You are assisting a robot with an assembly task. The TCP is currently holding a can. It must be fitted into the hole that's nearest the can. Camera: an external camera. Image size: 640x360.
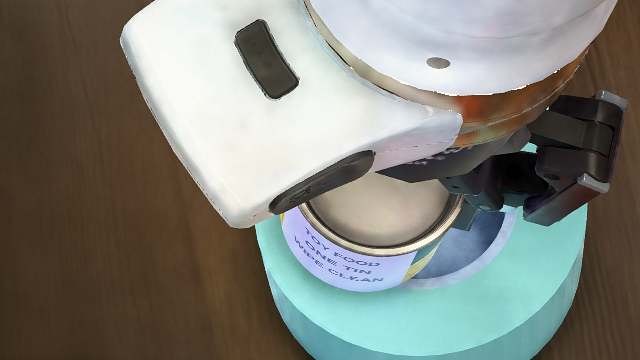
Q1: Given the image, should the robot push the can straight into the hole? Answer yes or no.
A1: No. Swing the can's rear end 9.0° to the left and 8.8° further from the camera, pivoting on its leading end. Shift the can 22.4 mm to the right and 6.7 mm further from the camera. Then guide it straight in.
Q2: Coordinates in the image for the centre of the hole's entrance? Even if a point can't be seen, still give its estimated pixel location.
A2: (419, 198)
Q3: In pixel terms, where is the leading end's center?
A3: (362, 211)
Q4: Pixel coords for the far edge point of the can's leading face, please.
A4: (356, 133)
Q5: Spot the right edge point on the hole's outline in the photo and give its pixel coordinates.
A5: (506, 189)
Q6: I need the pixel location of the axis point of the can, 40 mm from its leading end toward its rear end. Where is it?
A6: (374, 180)
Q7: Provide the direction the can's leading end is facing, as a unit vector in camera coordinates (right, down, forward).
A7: [-0.09, 0.30, 0.95]
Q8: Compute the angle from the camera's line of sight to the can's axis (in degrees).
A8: 18.0°
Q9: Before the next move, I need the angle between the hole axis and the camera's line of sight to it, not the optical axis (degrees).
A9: 25.1°
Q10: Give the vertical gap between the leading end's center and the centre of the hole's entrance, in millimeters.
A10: 7.9 mm
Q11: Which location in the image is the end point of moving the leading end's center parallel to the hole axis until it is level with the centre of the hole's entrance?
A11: (363, 220)
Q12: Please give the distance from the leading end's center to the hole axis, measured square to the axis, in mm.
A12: 23.4 mm
